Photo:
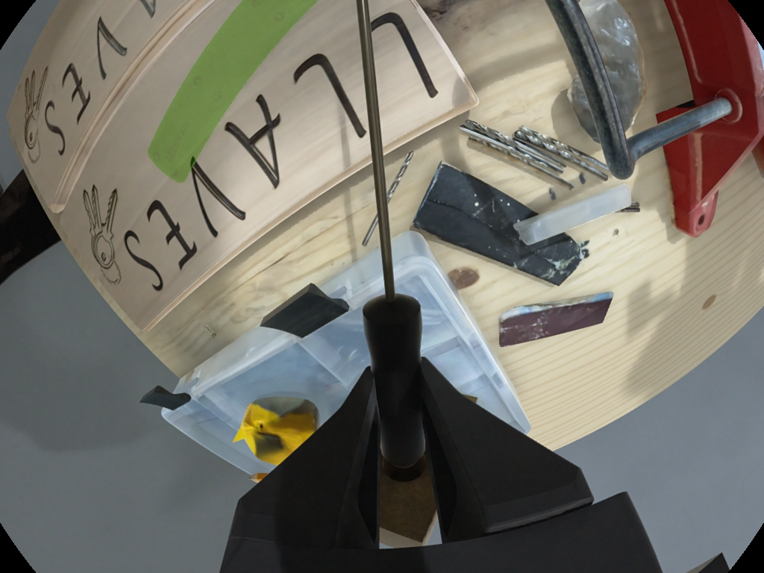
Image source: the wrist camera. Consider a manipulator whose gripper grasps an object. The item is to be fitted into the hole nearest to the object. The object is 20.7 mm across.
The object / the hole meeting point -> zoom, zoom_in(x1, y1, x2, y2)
zoom_in(270, 340, 470, 540)
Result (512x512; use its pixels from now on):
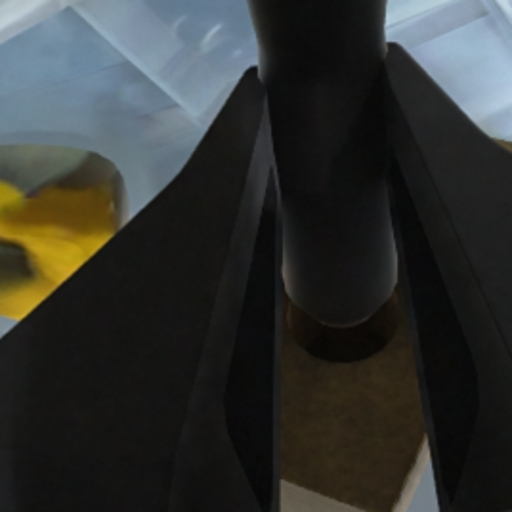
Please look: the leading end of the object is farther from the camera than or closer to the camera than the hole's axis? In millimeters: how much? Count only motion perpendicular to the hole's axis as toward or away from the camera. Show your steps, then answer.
Leading end at (342, 297), hole at (343, 313)
Gap along the axis ≈ 4.2 mm
Pushed straight in, it lands at (343, 306)
Its miss has a component of 7.1 px farther from the camera
Scale that way ≈ 4.38 px/mm
Offset = 7.1 / 4.38 = 1.6 mm
=> Farther, 1.6 mm
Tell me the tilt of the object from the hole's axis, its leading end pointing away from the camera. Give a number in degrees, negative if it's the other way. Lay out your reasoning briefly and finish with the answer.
If it were straight, the object would be seen about 27° from end-on
It's seen about 30° from end-on
Its rear end leans 30 - 27 = 3° farther from the camera, so its leading end points closer to the camera
=> -3
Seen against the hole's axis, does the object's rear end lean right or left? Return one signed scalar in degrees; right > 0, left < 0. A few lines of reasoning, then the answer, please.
Leading end at (342, 297)
50 mm back along its center line: (327, 128)
If it were straight, that would be at (330, 143)
The difference has a component of 1.0 px left
At about 6.86 px/mm, that's 1.0 / 6.86 = 0.1 mm
Its rear end leans asin(0.1 / 50) = 0° that way
=> 0
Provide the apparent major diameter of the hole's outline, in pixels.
113 px
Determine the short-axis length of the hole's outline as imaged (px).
96 px
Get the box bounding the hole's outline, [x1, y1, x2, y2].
[287, 266, 400, 363]
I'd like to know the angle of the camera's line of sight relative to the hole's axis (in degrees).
26°
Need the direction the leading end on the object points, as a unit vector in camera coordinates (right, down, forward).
[0.09, 0.88, 0.47]
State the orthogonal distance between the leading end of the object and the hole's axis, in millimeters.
1.6 mm
